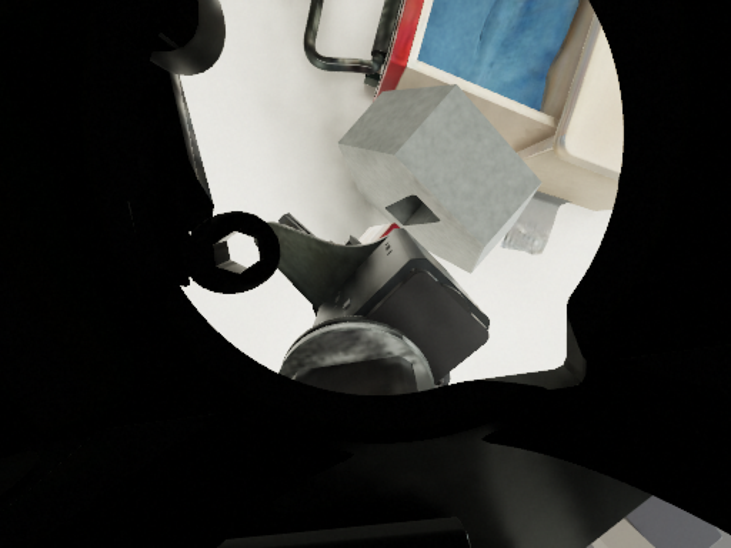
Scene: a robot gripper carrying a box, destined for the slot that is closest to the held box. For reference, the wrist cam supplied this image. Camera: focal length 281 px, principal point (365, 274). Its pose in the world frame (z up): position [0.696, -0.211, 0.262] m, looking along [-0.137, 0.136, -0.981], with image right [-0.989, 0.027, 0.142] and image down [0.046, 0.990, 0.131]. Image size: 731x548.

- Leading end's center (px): (389, 232)
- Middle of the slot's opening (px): (407, 213)
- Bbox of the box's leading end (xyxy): [370, 221, 416, 242]
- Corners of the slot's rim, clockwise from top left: (384, 207), (414, 193), (442, 221), (403, 226)
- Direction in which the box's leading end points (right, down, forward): [0.67, -0.75, 0.01]
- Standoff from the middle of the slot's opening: 19.3 mm
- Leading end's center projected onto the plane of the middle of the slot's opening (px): (408, 211)
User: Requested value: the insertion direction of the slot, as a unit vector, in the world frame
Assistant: [-0.69, -0.73, 0.00]
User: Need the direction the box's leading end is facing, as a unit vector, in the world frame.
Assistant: [-0.69, -0.72, -0.01]
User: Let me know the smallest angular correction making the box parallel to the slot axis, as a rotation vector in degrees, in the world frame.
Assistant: [0, 0, 1]
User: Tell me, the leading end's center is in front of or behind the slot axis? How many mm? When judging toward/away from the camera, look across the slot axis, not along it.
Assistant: Unclear from this view: somewhere between 8.0 mm in front and 8.0 mm behind. A closer look or another angle would help.
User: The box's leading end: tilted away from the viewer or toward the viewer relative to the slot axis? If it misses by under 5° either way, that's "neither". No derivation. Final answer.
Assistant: neither
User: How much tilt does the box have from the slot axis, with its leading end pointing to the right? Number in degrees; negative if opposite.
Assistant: 0
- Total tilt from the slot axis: 1°
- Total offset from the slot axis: 4.6 mm
